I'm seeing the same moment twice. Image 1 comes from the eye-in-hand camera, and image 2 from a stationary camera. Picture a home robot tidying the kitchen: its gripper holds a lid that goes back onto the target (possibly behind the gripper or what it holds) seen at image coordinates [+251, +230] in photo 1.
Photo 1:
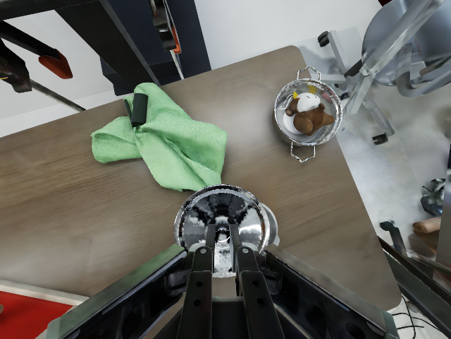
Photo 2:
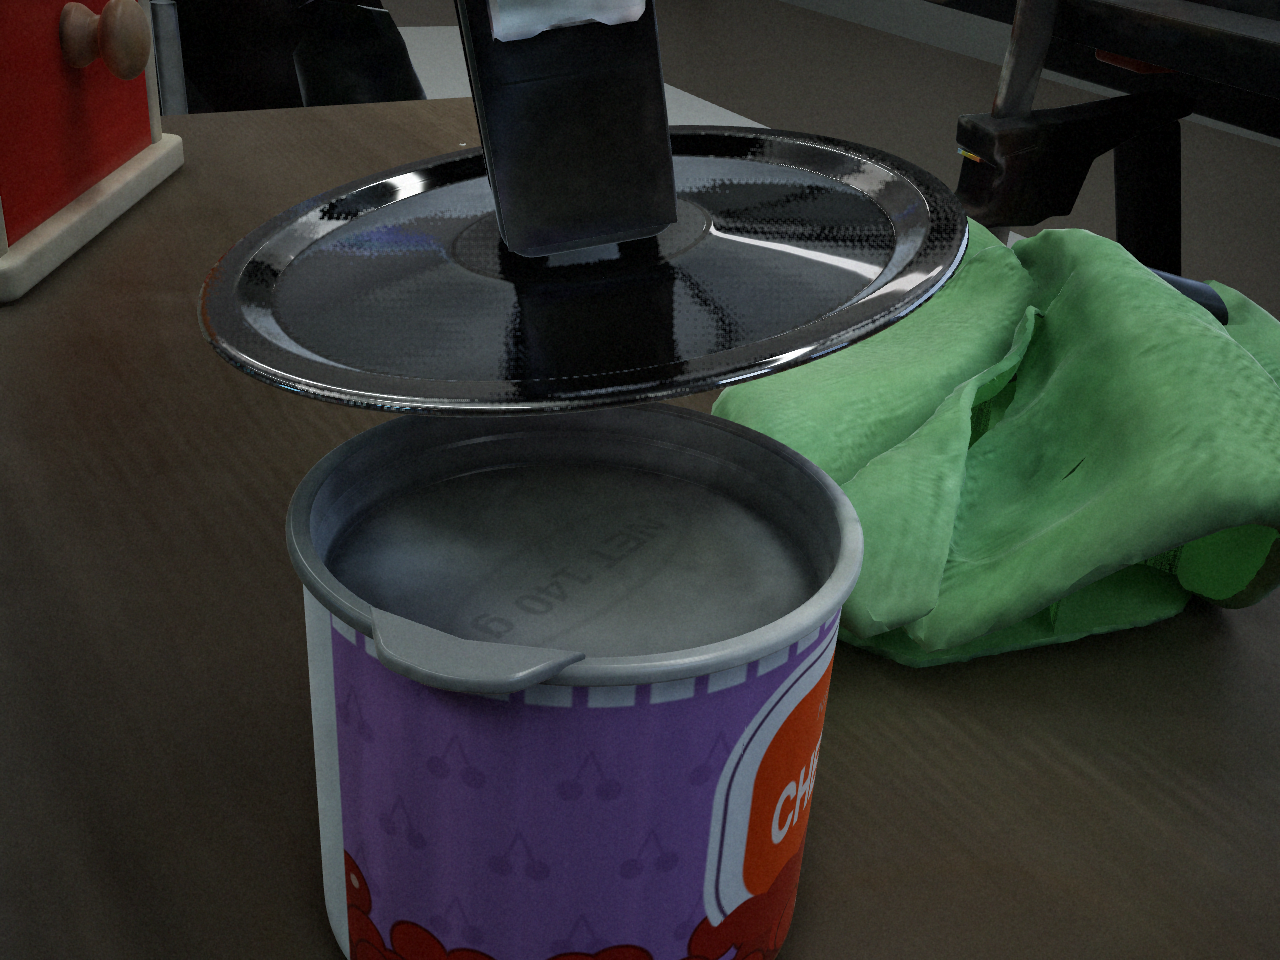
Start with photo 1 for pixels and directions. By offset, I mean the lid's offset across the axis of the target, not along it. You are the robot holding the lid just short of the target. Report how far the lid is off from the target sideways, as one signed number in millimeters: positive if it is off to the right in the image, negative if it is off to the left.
-30.7 mm
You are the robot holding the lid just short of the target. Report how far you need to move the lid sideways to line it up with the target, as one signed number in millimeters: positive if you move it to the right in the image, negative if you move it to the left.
+30.7 mm
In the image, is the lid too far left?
Yes
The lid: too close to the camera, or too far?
Too close
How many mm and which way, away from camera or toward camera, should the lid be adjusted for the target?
16.6 mm away from the camera.
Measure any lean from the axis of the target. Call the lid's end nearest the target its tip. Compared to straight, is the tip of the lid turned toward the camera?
Yes
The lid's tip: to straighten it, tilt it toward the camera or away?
Away, by 9°.
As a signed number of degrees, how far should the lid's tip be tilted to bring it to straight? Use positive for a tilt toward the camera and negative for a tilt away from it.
-9°
